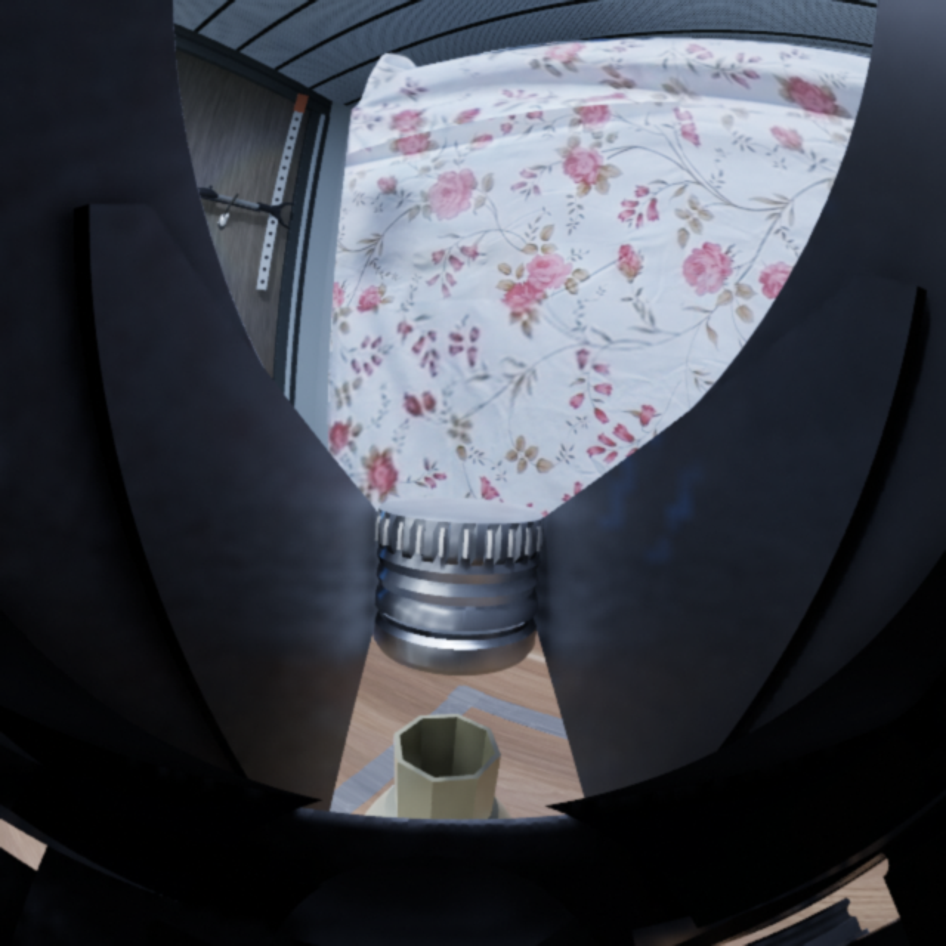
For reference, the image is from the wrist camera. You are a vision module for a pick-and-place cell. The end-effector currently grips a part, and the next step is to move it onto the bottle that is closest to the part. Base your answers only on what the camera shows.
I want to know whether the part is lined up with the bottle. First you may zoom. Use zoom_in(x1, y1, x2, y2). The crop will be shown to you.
zoom_in(310, 380, 760, 830)
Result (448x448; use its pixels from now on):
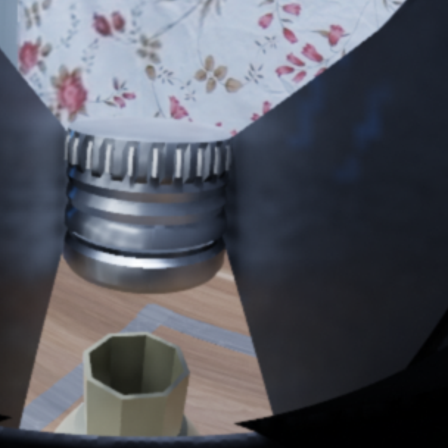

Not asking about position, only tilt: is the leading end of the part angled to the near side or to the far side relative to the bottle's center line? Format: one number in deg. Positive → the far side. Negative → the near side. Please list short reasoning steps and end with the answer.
If it were straight, the part would be seen about 60° from end-on
It's seen about 67° from end-on
Its top leans 67 - 60 = 7° to the far side, so its leading end points to the near side
Answer: -7

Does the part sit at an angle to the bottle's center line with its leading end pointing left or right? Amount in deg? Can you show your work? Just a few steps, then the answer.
Leading end at (143, 260)
20 mm back along its center line: (147, 168)
If it were straight, that would be at (149, 171)
The difference has a component of 2.3 px left
At about 5.1 px/mm, that's 2.3 / 5.1 = 0.5 mm
Its top leans asin(0.5 / 20) = 1° that way, so its leading end points right
Answer: right, 1 degree

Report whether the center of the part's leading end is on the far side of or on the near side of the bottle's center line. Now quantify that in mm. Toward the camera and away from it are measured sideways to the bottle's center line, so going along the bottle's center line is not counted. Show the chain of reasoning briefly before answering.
Leading end at (143, 260), bottle at (135, 363)
Gap along the axis ≈ 36.1 mm
Pushed straight on, it lands at (134, 381)
Its miss has a component of 18.9 px to the near side
Scale that way ≈ 2.61 px/mm
Offset = 18.9 / 2.61 = 7.2 mm
Answer: near side, 7.2 mm

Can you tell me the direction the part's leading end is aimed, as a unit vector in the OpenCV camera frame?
[-0.06, 1.00, 0.05]

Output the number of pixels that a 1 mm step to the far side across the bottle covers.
2.5
